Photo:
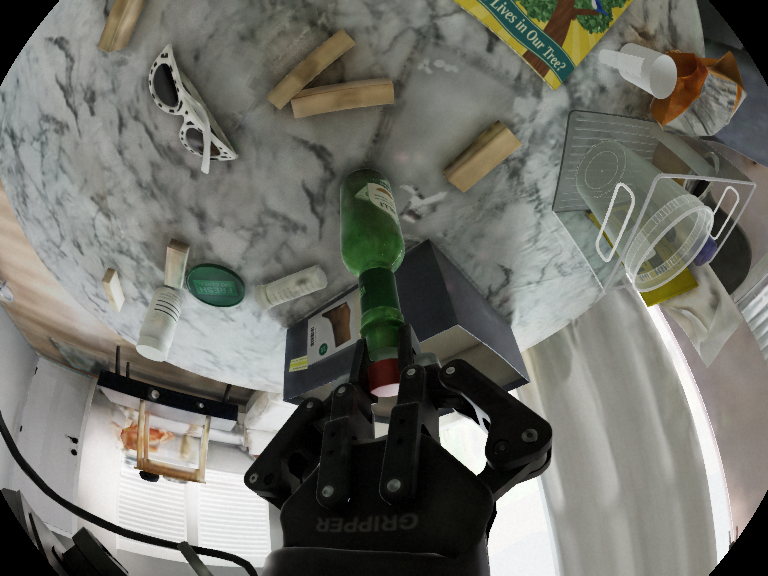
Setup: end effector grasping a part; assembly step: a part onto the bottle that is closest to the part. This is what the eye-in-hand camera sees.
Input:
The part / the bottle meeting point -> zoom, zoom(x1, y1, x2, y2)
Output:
zoom(310, 300, 410, 400)
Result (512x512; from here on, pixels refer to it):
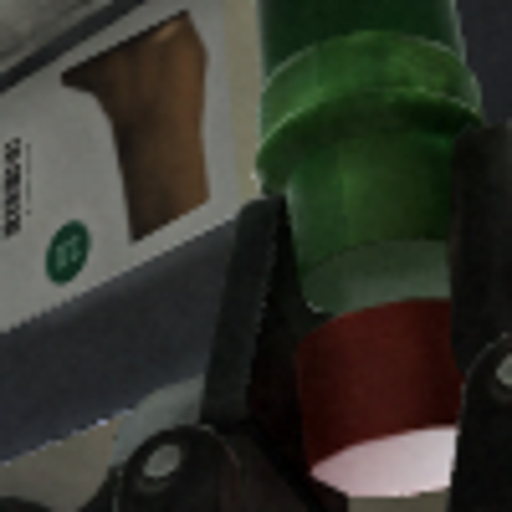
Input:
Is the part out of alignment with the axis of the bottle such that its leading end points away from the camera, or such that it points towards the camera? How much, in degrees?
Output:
Towards, 2°
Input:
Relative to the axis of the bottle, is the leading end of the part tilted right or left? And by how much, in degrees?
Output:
Left, 1°
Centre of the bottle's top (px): (390, 281)
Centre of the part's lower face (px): (401, 340)
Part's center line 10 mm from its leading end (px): (414, 425)
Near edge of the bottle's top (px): (384, 239)
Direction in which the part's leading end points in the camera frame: [-0.14, -0.79, 0.60]
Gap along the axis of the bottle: 7.0 mm
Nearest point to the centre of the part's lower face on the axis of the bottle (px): (397, 338)
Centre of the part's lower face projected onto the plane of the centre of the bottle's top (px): (393, 284)
